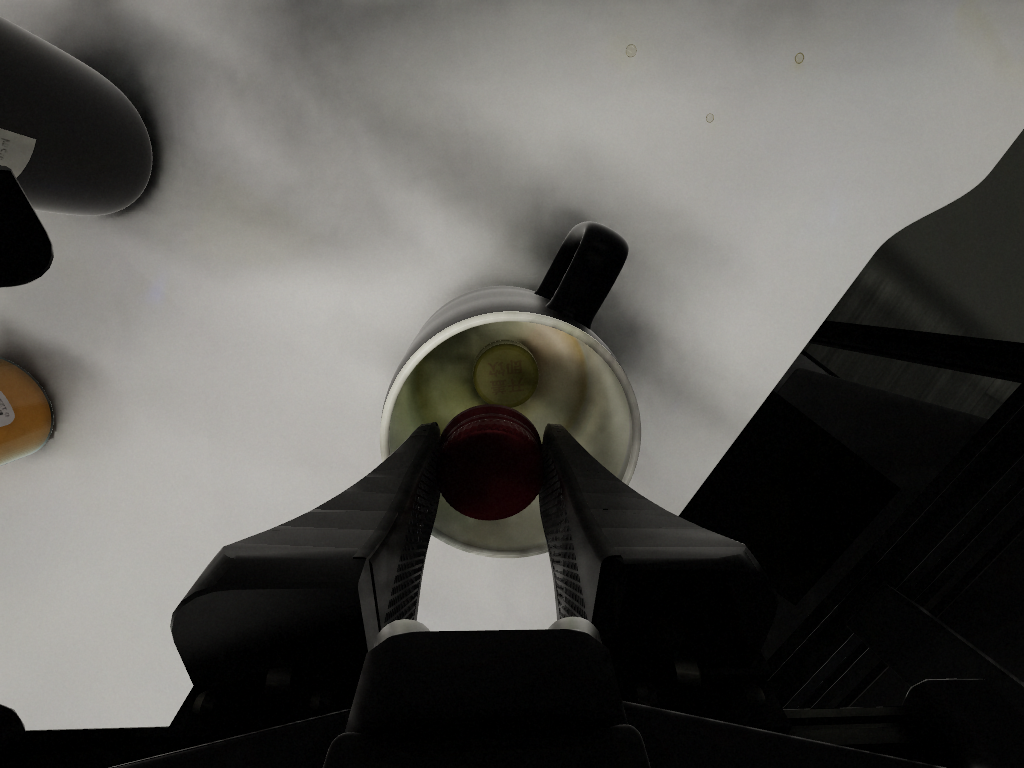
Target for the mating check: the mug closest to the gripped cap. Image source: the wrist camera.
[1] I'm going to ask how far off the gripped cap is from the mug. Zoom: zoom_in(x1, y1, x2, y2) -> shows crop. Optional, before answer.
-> zoom_in(230, 250, 720, 740)
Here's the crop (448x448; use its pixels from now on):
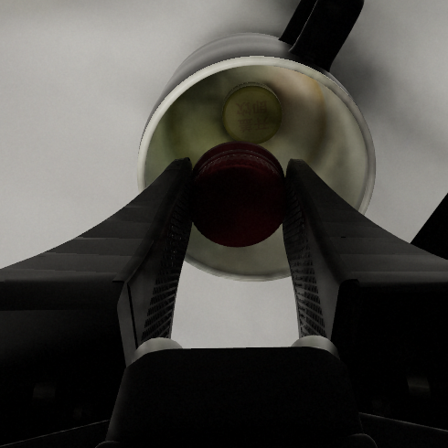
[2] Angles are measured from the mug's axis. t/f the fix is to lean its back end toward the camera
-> true
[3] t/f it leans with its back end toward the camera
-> false
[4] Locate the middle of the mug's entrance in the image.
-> (258, 178)
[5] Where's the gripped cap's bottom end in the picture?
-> (237, 185)
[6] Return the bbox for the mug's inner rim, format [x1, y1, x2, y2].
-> [144, 64, 369, 276]
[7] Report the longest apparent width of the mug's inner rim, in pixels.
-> 226
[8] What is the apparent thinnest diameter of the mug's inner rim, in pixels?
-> 210
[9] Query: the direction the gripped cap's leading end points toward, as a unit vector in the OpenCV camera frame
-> [-0.06, -0.32, 0.95]
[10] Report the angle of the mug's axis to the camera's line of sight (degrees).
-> 23
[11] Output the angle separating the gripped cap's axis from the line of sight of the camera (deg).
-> 28
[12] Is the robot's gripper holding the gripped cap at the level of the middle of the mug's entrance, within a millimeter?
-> no
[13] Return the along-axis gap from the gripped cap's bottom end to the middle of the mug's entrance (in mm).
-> 5.1
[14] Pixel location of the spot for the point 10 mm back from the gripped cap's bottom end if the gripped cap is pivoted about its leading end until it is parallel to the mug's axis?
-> (238, 198)
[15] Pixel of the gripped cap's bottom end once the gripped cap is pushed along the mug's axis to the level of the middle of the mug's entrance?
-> (237, 178)
